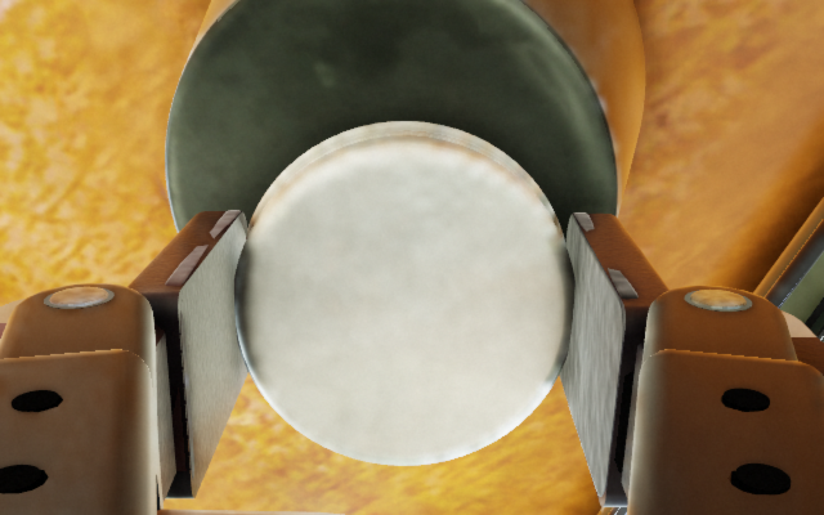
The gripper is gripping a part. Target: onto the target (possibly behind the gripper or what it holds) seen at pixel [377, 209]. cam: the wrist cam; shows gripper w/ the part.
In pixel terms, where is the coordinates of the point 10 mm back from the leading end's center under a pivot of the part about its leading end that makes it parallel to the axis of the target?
[392, 329]
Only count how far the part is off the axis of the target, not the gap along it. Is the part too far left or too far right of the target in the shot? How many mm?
Right, 6.8 mm
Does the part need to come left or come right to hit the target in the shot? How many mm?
Left, 6.8 mm
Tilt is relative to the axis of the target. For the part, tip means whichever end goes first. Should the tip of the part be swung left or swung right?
It should be swung right.
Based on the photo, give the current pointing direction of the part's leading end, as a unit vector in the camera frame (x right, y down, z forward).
[-0.01, -0.29, 0.96]
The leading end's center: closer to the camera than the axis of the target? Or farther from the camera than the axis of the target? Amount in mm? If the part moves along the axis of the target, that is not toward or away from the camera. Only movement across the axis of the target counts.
2.1 mm farther
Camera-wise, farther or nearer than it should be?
Farther
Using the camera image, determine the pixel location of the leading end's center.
[404, 284]
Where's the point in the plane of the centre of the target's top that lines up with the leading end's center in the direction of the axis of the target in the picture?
[418, 235]
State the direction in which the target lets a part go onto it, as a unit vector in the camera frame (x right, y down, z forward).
[0.15, -0.55, 0.82]
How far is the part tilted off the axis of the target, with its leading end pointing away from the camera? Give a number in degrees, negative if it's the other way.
19
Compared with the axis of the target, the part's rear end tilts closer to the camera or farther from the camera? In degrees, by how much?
19° closer
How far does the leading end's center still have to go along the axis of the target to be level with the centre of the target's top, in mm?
12.2 mm
